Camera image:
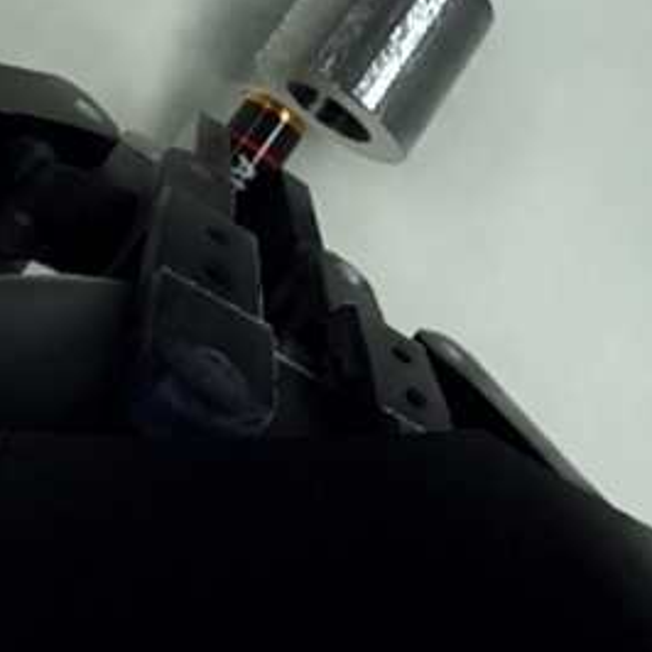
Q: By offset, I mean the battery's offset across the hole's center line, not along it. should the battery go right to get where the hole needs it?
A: yes

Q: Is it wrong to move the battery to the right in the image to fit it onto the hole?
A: No

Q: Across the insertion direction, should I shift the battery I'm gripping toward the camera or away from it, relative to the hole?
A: I should shift it toward the camera.
